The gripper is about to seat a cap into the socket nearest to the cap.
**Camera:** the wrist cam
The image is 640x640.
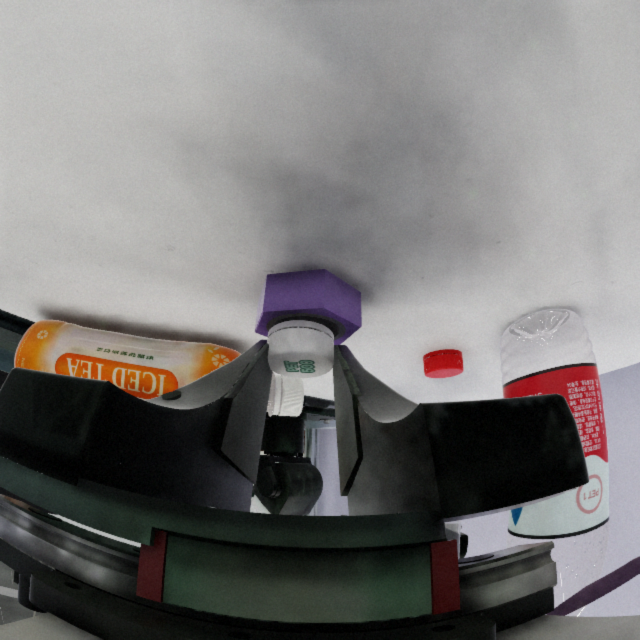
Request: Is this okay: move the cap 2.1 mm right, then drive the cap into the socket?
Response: No. Tilt the cap's rear end 7.7 degrees to the far side, pivoting on its leading end. Then make that move, and push it straight in.
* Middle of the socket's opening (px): [305, 330]
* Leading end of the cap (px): [300, 337]
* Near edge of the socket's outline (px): [307, 316]
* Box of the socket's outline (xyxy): [272, 316, 339, 341]
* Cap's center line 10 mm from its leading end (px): [299, 357]
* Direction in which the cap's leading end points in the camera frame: [0.01, -0.85, 0.52]
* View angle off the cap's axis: 61.5 degrees
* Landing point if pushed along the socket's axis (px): [301, 329]
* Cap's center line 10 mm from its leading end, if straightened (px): [299, 358]
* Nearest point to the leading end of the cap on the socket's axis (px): [305, 337]
